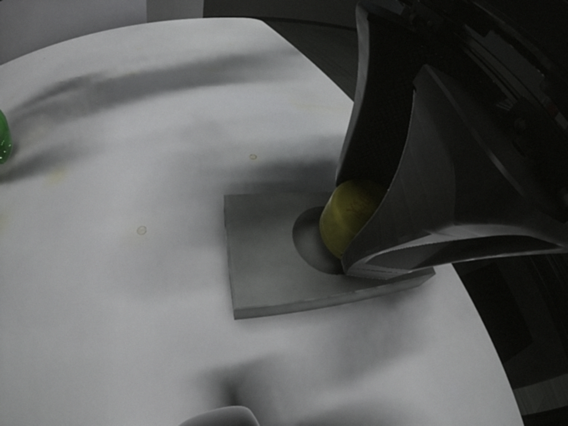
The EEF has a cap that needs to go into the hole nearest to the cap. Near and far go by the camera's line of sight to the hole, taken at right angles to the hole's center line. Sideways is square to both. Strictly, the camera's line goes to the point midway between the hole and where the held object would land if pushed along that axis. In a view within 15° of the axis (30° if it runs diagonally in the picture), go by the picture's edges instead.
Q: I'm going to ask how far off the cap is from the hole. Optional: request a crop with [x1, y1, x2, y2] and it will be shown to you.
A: [250, 150, 420, 320]
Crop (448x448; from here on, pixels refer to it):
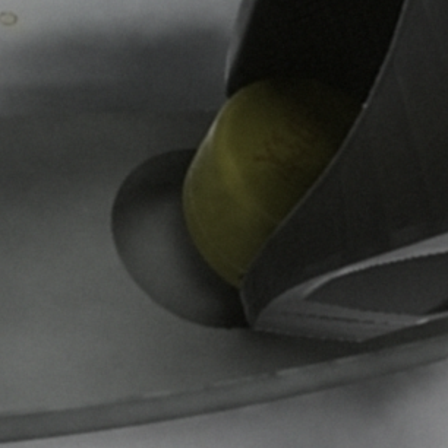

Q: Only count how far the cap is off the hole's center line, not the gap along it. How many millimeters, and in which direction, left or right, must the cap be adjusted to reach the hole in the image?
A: 7 mm, left

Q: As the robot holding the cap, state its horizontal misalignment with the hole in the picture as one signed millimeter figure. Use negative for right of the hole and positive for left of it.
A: -7 mm

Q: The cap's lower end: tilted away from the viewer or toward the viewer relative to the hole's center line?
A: Away

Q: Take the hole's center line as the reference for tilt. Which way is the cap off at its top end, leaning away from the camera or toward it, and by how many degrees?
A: Toward the camera, 4°
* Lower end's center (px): (277, 213)
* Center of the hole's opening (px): (215, 232)
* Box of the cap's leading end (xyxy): [181, 133, 364, 305]
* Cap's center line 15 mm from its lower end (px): (315, 160)
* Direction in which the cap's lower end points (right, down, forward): [-0.15, 0.55, 0.82]
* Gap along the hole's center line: 7 mm
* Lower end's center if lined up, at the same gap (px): (229, 209)
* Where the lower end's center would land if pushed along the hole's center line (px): (261, 236)
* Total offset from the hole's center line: 8 mm
